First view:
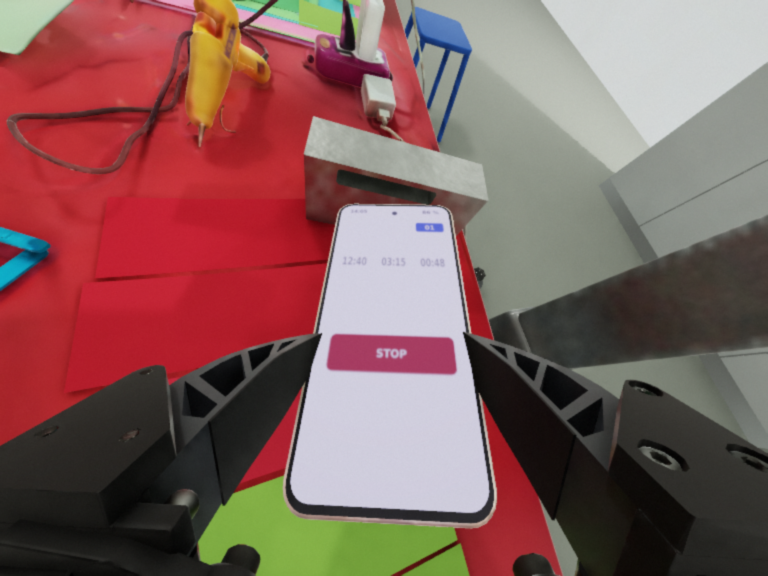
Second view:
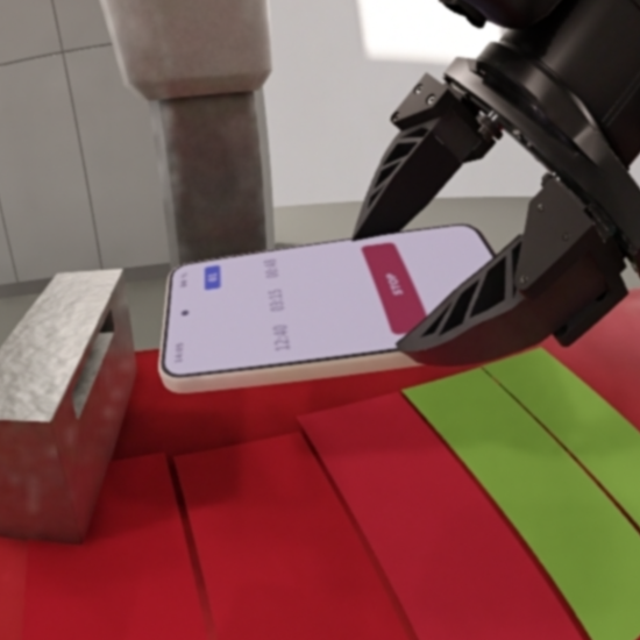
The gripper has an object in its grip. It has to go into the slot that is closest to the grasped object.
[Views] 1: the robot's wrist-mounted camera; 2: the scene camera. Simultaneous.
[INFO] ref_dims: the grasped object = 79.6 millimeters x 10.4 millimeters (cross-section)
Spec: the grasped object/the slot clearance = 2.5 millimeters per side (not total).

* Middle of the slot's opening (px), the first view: (387, 188)
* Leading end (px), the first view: (394, 208)
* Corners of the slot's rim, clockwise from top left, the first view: (337, 168), (437, 193), (430, 205), (335, 183)
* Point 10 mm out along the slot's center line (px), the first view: (387, 197)
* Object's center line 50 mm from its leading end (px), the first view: (393, 263)
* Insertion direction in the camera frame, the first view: [0.04, -0.91, 0.41]
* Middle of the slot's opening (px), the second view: (96, 357)
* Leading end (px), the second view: (165, 324)
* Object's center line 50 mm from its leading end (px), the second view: (271, 309)
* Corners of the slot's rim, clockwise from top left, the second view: (111, 306), (114, 330), (77, 422), (71, 393)
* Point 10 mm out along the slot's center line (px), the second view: (116, 357)
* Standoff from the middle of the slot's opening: 36 mm
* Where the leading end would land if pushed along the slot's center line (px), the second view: (92, 326)
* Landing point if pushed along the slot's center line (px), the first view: (395, 173)

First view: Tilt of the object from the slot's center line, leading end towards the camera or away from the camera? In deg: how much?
Away, 8°

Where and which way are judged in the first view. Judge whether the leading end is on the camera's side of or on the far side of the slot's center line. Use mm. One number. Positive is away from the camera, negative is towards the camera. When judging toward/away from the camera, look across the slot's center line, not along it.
-15

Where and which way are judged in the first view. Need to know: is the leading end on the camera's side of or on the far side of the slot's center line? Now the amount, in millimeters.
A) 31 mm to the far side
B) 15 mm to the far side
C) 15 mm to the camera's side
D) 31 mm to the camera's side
C

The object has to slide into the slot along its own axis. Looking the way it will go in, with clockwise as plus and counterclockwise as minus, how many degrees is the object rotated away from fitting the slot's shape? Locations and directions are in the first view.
-16°

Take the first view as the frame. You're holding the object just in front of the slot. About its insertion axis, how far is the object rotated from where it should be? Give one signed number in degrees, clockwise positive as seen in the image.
-16°
